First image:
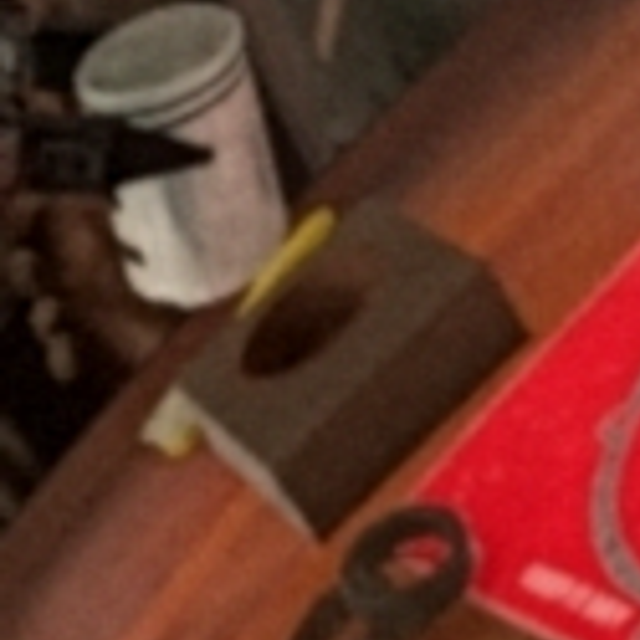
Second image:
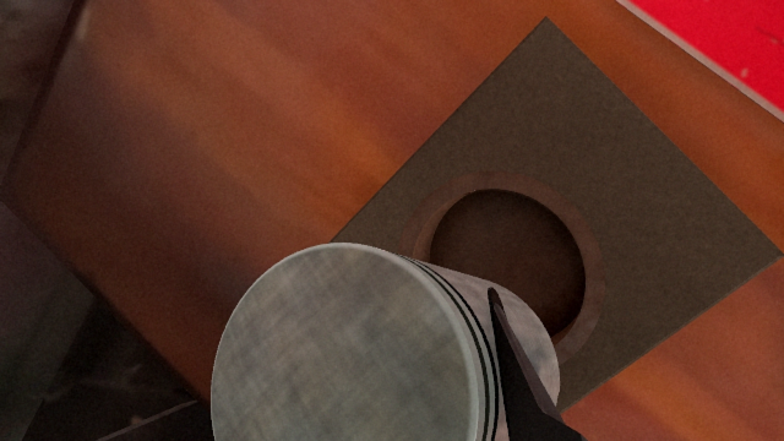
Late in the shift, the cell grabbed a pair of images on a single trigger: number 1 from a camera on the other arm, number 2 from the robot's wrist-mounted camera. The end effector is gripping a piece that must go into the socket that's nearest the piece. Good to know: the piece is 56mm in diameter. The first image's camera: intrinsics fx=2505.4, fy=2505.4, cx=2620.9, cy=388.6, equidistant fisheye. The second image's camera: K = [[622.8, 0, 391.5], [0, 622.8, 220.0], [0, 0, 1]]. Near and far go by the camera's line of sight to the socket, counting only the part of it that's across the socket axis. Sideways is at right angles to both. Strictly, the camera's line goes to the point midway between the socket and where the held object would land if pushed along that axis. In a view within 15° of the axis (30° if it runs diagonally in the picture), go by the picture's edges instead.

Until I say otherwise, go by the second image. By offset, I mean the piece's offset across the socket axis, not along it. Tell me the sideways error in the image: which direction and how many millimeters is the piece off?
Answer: Left, 1 mm

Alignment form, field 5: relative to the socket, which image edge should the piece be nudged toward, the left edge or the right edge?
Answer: Right edge

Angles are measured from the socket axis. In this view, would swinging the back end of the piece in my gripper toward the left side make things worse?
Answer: Yes

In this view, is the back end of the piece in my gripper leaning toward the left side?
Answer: Yes

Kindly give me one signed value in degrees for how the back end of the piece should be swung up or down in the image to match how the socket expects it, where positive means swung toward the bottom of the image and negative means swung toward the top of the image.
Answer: +17°

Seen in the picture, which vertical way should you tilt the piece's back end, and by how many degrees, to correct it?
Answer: Down, 17°

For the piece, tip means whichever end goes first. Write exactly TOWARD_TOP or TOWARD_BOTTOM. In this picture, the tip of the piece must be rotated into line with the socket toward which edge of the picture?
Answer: TOWARD_TOP

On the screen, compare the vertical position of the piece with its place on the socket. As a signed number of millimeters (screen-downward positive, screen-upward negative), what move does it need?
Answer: -22 mm

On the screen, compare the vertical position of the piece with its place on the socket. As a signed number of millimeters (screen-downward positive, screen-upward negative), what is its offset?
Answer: +22 mm
